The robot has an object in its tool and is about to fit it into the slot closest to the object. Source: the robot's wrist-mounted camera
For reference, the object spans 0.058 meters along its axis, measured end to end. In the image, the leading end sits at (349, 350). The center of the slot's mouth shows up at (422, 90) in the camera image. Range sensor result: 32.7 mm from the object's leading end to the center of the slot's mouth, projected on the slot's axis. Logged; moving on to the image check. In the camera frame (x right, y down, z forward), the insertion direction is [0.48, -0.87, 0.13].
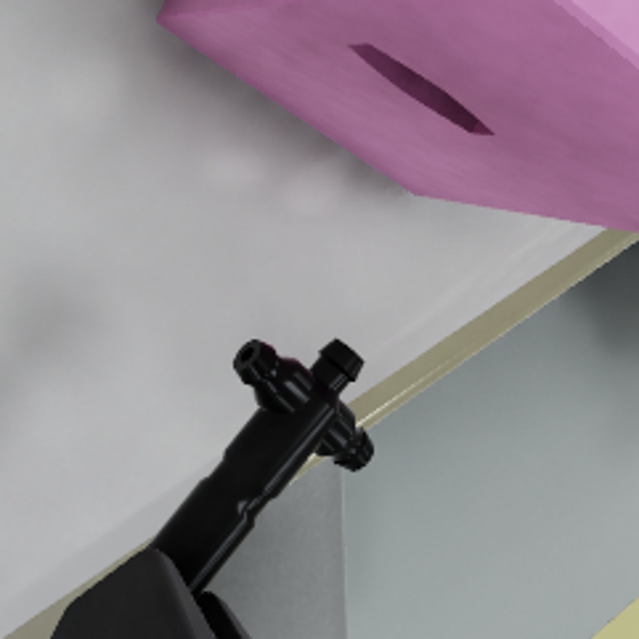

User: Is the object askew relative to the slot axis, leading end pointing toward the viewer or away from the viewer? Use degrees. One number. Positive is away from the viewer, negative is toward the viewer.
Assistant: 3
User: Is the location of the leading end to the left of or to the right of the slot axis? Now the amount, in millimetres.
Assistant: Right, 6.8 mm
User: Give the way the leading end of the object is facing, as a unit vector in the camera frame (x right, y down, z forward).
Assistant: [0.65, -0.75, 0.14]
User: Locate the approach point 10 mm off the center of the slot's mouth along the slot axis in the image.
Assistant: (385, 159)
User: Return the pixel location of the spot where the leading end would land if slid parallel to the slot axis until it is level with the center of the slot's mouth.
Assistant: (468, 119)
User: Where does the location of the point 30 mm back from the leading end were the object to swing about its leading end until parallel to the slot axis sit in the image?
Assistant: (233, 575)
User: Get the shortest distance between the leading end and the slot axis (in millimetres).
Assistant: 7.2 mm
